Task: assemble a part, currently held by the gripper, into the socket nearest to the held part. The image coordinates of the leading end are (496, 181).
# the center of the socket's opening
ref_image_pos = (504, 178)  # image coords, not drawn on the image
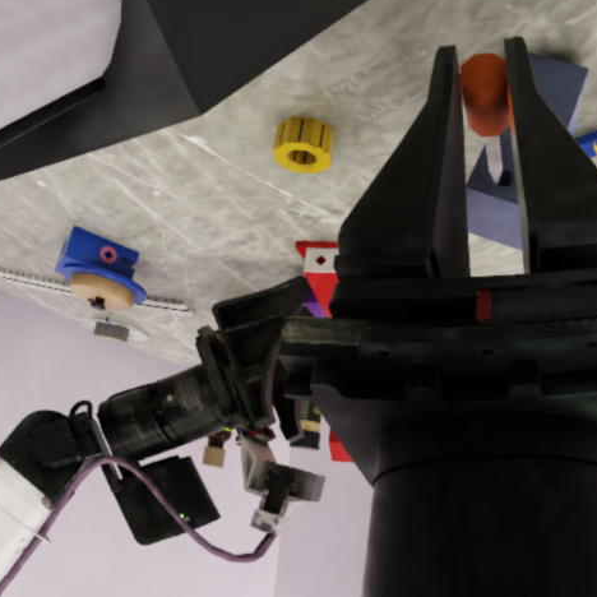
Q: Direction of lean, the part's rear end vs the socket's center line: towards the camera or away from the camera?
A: towards

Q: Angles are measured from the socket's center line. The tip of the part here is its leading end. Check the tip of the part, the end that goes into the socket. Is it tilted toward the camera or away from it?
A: Away from it

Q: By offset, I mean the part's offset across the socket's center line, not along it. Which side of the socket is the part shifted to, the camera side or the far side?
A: The camera side, 3.4 mm.

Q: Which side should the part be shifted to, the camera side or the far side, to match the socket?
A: The far side, 3.4 mm.

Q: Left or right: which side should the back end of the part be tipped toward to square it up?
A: Right

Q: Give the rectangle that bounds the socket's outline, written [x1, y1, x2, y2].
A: [494, 170, 514, 186]

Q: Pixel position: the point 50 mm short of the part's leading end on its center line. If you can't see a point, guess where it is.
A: (489, 115)

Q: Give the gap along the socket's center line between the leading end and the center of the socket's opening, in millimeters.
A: 3.4 mm

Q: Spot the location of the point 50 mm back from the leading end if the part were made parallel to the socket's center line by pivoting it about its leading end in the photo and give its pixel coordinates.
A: (500, 103)

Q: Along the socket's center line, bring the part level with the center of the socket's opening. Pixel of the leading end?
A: (496, 185)
